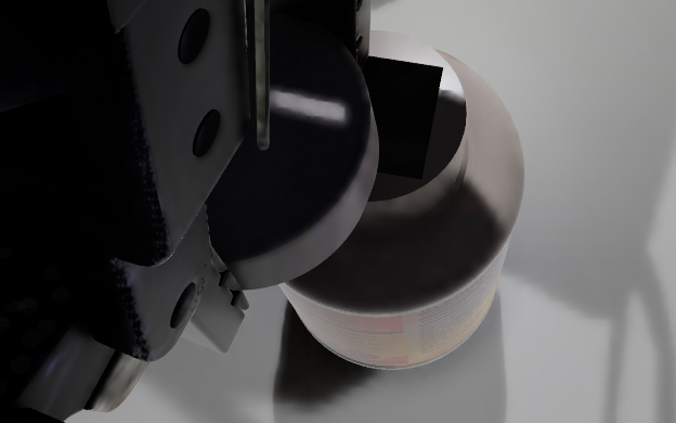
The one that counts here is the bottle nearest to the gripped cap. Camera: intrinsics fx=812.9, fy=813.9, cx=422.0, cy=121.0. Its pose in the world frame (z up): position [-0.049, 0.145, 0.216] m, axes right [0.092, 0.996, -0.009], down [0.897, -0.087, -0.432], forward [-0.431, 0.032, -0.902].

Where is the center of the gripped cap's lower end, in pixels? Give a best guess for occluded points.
(254, 173)
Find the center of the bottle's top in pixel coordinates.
(371, 111)
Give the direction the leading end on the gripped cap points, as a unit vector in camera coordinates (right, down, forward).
[0.06, 0.47, 0.88]
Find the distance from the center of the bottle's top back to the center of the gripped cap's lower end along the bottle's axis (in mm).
7.3 mm
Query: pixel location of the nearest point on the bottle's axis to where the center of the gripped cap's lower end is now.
(368, 91)
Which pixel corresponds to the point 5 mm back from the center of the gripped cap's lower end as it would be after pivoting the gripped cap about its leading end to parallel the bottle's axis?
(247, 160)
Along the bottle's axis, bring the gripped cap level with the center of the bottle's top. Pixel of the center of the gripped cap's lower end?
(263, 190)
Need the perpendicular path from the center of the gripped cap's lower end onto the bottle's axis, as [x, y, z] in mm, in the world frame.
[-12.4, 18.1, 0.0]
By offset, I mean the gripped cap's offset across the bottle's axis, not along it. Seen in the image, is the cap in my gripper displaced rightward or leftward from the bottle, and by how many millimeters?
Leftward, 20.5 mm
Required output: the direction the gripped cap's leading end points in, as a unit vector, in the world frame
[0.05, 0.05, -1.00]
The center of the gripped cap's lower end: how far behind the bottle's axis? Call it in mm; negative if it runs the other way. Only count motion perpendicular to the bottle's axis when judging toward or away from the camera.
-7.8
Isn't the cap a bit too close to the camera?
Yes
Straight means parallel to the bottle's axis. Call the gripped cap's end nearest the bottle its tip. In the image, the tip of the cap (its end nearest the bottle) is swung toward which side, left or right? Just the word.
right
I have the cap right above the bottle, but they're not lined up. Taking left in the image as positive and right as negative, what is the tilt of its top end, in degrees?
2°
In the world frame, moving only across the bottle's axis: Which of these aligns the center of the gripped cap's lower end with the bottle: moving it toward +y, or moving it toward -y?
+y
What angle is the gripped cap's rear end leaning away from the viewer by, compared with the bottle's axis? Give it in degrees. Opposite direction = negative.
+4
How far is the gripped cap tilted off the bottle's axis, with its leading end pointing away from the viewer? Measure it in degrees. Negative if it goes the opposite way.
-4
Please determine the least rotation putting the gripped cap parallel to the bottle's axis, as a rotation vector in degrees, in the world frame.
[-3, 3, 0]
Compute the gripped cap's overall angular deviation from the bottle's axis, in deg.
4°
